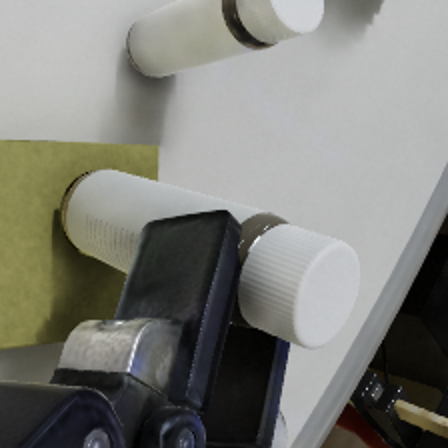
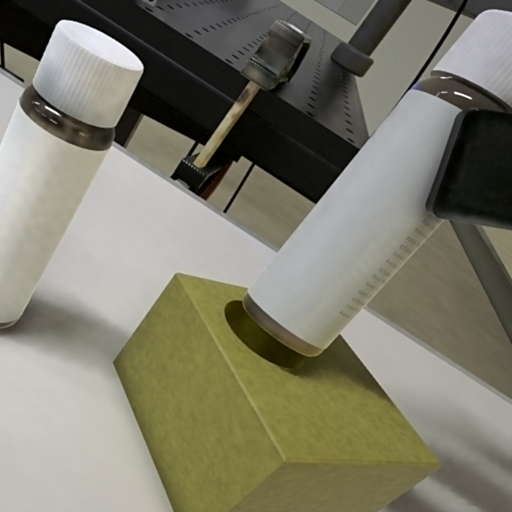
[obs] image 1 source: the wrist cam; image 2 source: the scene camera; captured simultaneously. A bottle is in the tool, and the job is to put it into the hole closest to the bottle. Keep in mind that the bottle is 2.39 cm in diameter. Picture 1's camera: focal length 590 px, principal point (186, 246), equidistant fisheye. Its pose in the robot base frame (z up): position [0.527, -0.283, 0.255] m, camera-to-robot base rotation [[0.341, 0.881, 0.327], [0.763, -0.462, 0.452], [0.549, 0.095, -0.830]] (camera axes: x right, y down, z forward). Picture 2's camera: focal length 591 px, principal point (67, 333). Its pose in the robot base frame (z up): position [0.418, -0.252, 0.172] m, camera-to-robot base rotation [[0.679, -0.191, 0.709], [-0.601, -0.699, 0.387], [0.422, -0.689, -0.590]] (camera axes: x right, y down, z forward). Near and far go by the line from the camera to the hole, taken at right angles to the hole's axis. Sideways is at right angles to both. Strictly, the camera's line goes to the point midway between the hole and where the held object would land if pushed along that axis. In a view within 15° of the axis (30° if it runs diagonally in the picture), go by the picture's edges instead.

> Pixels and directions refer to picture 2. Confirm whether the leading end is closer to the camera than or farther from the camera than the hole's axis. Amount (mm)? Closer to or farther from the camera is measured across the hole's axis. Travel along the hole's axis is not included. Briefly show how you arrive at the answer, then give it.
Picture 2: leading end at (276, 329), hole at (264, 332)
Picture 1: leading end at (96, 210), hole at (99, 213)
Let g be the gap along the axis, d the offset away from picture 2's camera, and s the offset to the right in picture 2
s ≈ 1.6 mm
In picture 2 it looks 2.7 mm out along the axis: 0.9 g + 0.43 d = 2.7
In picture 1 it looks -0.8 mm across the axis (down is positive): 0.73 d + 0.68 s = -0.8
Solving: g = 4.2 mm, d = -2.6 mm
Final answer: closer, 2.6 mm

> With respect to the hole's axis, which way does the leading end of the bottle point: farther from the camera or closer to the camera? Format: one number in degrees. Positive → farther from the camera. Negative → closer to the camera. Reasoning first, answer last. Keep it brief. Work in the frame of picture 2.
If it were straight, the bottle would be seen about 66° from end-on
It's seen about 78° from end-on
Its tail end leans 78 - 66 = 12° farther from the camera, so its leading end points closer to the camera
Final answer: -12
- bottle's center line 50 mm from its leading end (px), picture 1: (225, 258)
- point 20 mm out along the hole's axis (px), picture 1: (133, 217)
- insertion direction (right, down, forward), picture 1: [-0.55, -0.10, 0.83]
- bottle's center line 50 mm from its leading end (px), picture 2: (424, 157)
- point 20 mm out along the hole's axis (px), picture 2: (315, 276)
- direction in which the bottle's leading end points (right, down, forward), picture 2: [-0.51, 0.76, 0.40]
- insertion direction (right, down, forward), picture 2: [-0.42, 0.69, 0.59]
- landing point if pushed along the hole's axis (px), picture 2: (266, 340)
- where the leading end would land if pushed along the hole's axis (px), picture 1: (90, 209)
